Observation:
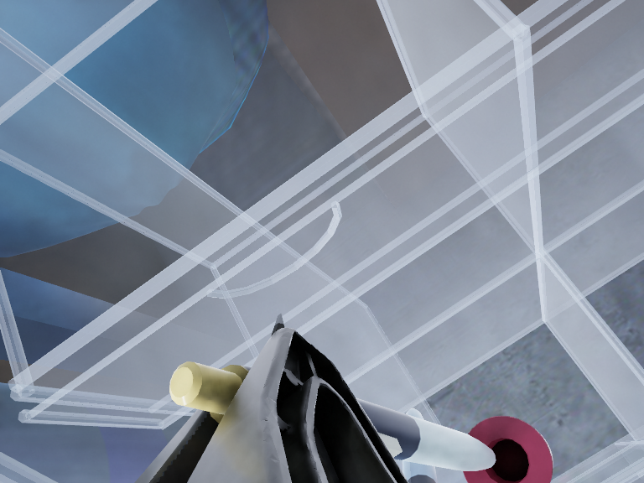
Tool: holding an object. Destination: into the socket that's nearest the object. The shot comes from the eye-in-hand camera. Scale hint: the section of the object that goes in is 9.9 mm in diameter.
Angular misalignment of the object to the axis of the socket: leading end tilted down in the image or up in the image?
down

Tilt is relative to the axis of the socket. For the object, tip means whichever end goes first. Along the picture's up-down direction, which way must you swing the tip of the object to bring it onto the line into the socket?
Upward

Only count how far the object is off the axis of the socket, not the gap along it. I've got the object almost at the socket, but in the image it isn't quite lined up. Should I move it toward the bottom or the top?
bottom

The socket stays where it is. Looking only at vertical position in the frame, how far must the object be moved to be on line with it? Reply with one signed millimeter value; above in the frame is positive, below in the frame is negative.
-1 mm

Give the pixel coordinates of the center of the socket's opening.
[505, 461]

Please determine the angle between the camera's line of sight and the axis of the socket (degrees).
4.3

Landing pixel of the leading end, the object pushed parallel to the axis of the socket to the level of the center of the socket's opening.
[492, 459]

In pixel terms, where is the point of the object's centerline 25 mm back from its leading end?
[466, 452]

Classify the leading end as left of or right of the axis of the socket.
left

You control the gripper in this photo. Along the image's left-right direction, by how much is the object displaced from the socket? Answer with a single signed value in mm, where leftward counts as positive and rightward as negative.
+4 mm

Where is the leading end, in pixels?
[492, 459]

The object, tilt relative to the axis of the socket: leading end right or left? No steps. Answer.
right
